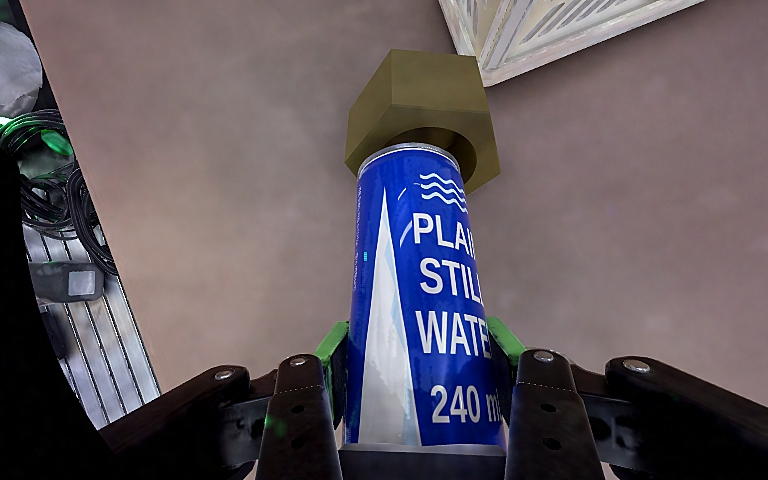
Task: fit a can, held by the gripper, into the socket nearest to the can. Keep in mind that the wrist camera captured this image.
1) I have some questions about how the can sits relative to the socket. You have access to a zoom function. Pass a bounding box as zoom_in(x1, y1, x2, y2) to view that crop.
zoom_in(180, 10, 650, 480)
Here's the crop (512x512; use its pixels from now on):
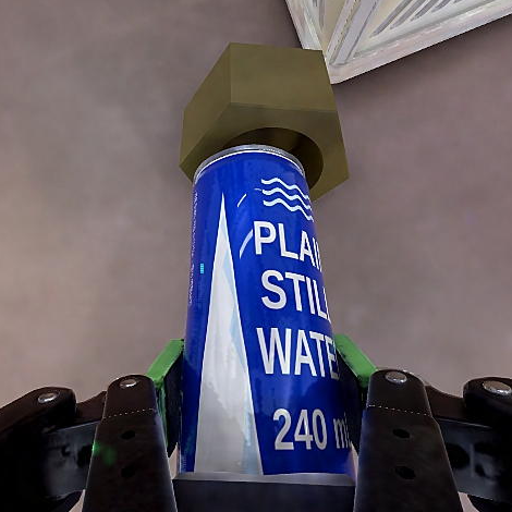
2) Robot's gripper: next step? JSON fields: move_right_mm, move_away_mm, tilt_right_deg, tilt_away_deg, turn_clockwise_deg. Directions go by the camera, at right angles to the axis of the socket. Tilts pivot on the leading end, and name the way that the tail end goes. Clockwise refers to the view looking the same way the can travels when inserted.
{"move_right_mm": 8.7, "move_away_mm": 4.6, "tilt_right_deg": 0, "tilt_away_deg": 0, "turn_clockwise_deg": 0}
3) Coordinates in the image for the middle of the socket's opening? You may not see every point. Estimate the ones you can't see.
[266, 173]
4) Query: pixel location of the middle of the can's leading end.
[248, 184]
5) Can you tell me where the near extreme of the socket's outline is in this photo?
[264, 127]
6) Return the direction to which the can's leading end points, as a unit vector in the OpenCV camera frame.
[0.00, -0.87, 0.49]
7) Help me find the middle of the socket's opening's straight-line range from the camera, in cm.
16.6 cm
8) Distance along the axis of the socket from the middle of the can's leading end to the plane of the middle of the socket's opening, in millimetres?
10.2 mm
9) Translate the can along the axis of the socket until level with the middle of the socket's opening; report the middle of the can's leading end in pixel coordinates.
[247, 168]
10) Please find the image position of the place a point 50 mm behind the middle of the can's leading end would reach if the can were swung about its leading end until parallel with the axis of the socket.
[252, 282]
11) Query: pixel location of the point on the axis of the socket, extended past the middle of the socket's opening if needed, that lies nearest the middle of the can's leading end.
[267, 189]
